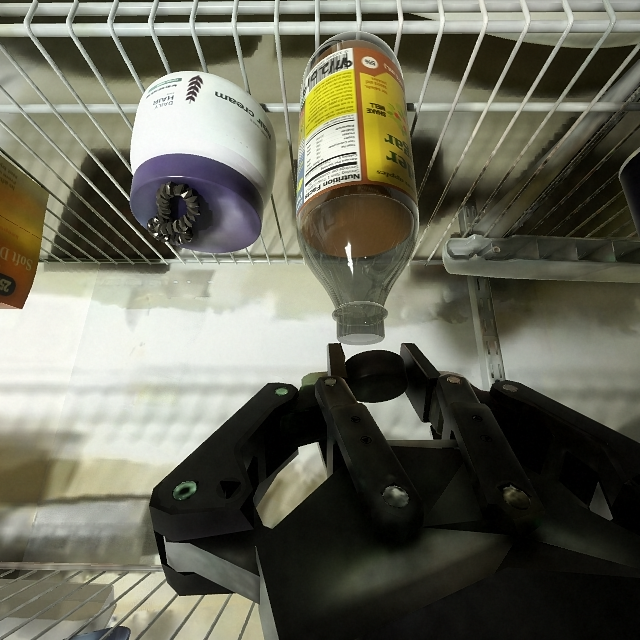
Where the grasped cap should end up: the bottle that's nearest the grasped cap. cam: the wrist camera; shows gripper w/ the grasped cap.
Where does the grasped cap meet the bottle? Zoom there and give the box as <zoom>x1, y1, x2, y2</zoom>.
<zoom>310, 300, 430, 420</zoom>
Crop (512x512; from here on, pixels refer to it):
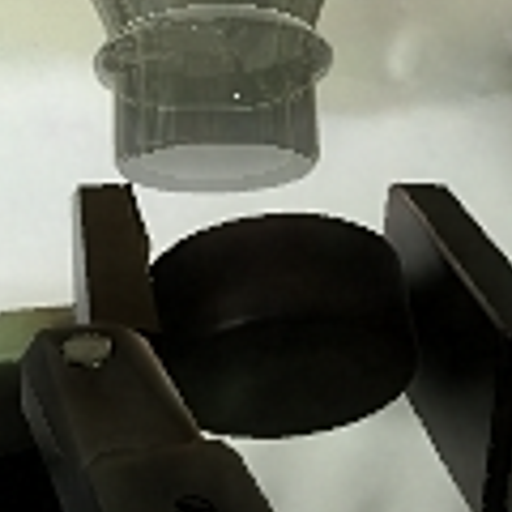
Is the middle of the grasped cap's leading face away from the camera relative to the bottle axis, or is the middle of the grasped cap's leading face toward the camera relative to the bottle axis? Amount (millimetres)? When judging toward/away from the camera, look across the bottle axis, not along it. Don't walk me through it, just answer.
toward, 0.9 mm
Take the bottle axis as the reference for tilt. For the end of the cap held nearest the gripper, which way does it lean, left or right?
right
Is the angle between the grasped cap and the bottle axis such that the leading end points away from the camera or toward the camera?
away
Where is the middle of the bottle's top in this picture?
(214, 171)
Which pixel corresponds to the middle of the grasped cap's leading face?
(269, 284)
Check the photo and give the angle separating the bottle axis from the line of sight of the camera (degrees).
74.5°
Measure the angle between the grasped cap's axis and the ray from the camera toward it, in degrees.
59.3°
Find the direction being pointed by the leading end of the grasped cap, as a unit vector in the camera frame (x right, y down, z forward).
[-0.02, -0.77, 0.64]
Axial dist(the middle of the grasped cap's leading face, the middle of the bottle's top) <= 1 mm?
no
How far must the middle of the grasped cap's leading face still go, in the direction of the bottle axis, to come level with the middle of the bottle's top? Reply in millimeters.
13.9 mm
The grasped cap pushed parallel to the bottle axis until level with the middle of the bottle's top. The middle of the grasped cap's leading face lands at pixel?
(265, 168)
